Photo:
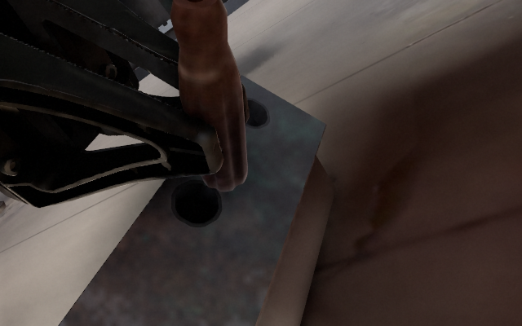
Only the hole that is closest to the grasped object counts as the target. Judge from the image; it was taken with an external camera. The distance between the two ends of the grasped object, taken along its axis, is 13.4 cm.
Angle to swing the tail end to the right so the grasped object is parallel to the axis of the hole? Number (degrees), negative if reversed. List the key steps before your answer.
Leading end at (225, 175)
50 mm back along its center line: (200, 24)
If it were straight, that would be at (295, 45)
The difference has a component of 94.4 px to the left
At about 5.53 px/mm, that's 94.4 / 5.53 = 17.1 mm
Its tail end leans asin(17.1 / 50) = 20° that way, so its leading end points to the right
Answer: 20
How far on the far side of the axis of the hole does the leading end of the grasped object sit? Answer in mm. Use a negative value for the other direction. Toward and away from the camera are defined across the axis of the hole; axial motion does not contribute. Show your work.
Leading end at (225, 175), hole at (197, 202)
Gap along the axis ≈ 15.6 mm
Pushed straight in, it lands at (213, 197)
Its miss has a component of 11.7 px further from the camera
Scale that way ≈ 2.61 px/mm
Offset = 11.7 / 2.61 = 4.5 mm
Answer: 4.5
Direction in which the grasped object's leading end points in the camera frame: [0.00, 0.58, 0.81]
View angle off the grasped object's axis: 34 degrees
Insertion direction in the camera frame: [-0.35, 0.52, 0.78]
